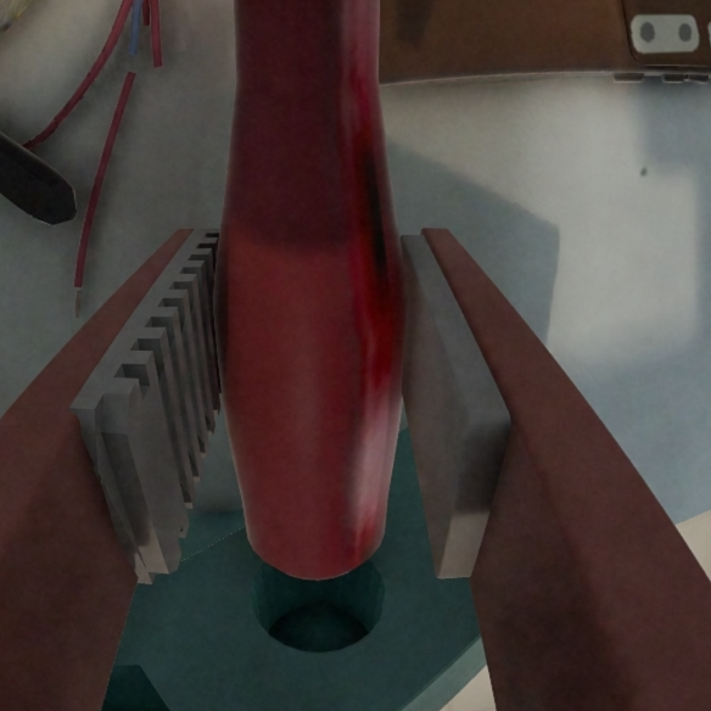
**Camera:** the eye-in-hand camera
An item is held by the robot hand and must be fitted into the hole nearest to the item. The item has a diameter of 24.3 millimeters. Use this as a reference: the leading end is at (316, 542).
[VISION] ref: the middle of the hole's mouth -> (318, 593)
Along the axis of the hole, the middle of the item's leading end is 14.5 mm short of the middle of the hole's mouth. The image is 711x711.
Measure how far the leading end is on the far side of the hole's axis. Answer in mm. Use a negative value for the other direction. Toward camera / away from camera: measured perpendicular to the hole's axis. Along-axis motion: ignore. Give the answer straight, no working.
+1.8

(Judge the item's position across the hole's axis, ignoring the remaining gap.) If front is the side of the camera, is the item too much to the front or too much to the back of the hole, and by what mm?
Too much to the back, 1.8 mm.

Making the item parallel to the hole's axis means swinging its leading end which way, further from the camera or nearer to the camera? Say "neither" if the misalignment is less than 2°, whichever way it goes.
Further

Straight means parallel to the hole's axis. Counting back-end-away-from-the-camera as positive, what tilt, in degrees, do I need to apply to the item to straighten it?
-7 degrees

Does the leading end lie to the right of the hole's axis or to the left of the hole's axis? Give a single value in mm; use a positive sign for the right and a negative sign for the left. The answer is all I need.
-0.4
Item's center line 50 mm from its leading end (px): (310, 253)
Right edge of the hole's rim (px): (385, 591)
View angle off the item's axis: 42°
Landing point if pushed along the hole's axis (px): (316, 584)
